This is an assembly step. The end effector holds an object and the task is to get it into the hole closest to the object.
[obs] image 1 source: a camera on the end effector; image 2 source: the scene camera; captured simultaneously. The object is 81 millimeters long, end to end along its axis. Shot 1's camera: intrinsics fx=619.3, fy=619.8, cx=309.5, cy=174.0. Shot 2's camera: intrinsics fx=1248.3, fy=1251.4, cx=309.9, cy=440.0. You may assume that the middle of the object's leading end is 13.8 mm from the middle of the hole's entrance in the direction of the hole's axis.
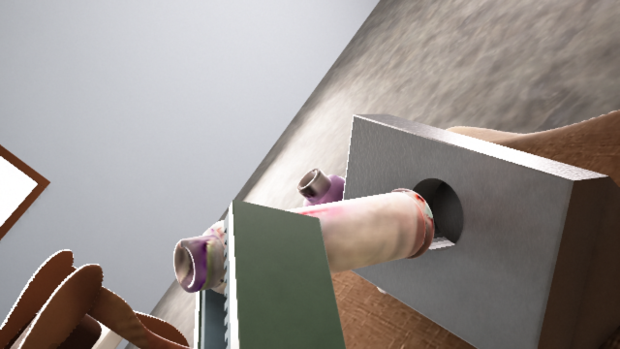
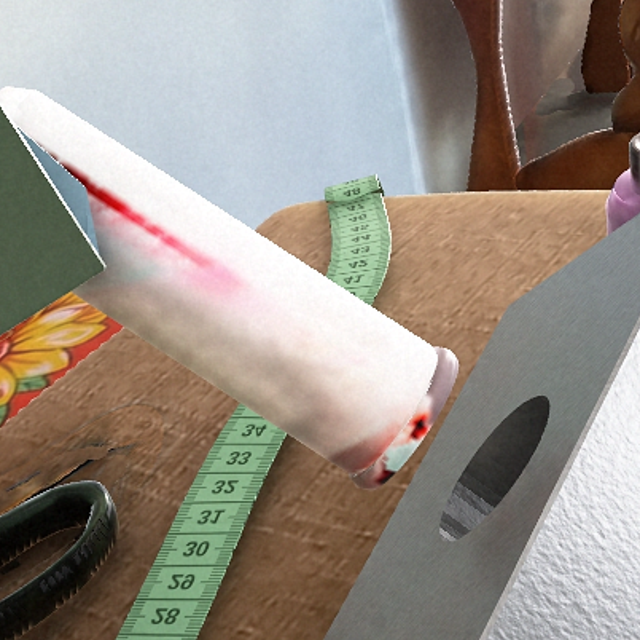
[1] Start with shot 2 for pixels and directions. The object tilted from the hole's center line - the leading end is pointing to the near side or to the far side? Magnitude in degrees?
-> 1° to the far side
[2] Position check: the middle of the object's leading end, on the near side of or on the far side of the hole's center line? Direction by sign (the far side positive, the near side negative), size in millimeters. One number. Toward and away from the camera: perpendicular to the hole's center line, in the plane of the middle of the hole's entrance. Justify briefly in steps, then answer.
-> Shot 2: leading end at [411, 424], hole at [493, 468]
Shot 1: leading end at [407, 223], hole at [434, 214]
Let g be the gap along the axis, d the offset away from shot 2's camera, and s the offset downward in shot 2
s ≈ 1.8 mm
In shot 2 it looks 13.3 mm out along the axis: 0.96 g + 0.28 d = 13.3
In shot 1 it looks 1.5 mm across the axis (down is positive): 0.62 d + 0.79 s = 1.5
Solving: g = 13.8 mm, d = 0.1 mm
So: 0.1
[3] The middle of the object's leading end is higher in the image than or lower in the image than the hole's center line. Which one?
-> lower
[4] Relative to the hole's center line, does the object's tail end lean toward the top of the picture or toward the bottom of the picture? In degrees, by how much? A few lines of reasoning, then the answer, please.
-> Leading end at [411, 424]
50 mm back along its center line: [120, 225]
If it were straight, that would be at [125, 218]
The difference has a component of 8.4 px toward the bottom of the picture
At about 7.23 px/mm, that's 8.4 / 7.23 = 1.2 mm
Its tail end leans asin(1.2 / 50) = 1° that way, so its leading end points toward the top of the picture
So: 1° down
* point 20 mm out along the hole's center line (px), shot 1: [391, 220]
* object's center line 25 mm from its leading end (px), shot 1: [350, 232]
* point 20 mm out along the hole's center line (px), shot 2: [384, 389]
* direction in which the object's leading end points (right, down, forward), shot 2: [0.82, 0.55, 0.17]
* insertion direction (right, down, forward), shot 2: [0.81, 0.57, 0.16]
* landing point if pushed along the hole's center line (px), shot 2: [485, 477]
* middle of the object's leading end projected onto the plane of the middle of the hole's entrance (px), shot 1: [436, 218]
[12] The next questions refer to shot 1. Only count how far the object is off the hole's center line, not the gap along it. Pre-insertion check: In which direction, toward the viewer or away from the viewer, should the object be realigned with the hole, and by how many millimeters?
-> Away from the viewer, 0.9 mm
